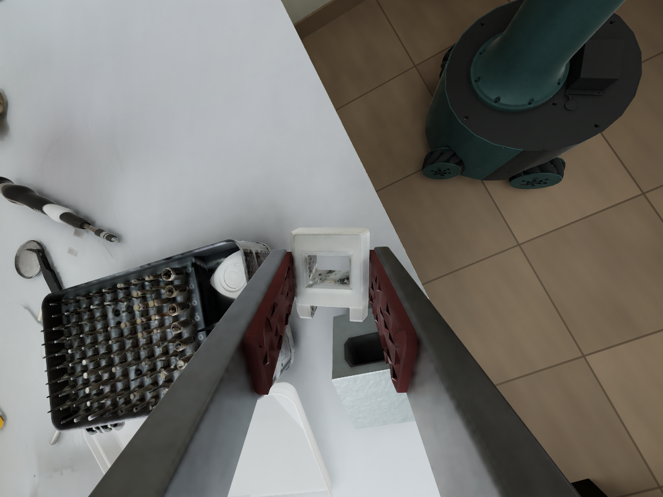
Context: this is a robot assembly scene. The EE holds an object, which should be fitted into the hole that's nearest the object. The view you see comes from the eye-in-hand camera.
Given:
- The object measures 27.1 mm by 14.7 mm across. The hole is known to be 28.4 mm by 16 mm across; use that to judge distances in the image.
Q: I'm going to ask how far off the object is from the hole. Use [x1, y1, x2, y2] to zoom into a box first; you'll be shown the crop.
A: [120, 137, 480, 497]
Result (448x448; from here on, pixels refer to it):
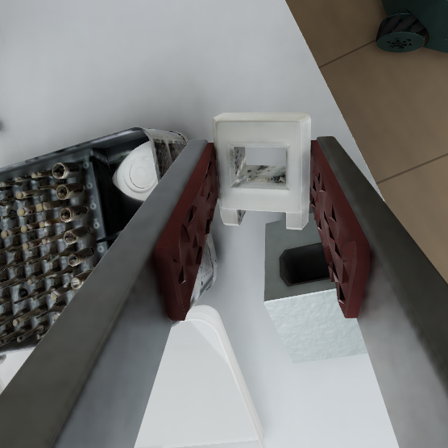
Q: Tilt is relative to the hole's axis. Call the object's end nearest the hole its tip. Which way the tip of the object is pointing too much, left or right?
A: It points too much to the left.
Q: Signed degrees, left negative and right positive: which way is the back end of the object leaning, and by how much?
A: +16.9°
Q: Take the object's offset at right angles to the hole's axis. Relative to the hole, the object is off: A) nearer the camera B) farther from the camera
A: A
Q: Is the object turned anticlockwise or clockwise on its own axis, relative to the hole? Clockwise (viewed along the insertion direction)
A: clockwise
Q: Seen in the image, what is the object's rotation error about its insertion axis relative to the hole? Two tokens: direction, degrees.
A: clockwise 5.7
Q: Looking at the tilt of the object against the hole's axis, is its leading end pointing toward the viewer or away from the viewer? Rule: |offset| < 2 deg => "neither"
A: toward
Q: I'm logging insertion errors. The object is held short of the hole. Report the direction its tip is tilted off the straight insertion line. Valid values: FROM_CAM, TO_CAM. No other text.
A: TO_CAM
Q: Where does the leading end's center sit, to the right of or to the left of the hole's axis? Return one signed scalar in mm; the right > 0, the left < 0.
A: -12.3
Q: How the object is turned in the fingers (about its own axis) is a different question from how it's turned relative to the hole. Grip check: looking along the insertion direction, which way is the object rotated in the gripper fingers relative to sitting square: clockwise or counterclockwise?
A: Clockwise
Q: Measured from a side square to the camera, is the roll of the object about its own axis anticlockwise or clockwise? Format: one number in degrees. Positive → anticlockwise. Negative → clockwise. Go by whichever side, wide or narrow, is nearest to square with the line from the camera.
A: -9.4
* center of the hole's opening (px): (316, 260)
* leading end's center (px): (264, 220)
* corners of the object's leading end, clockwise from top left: (229, 208), (306, 212), (307, 233), (218, 227)
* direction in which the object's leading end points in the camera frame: [0.03, 0.97, 0.25]
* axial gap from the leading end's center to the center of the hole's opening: 37.5 mm
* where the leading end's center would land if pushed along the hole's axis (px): (294, 295)
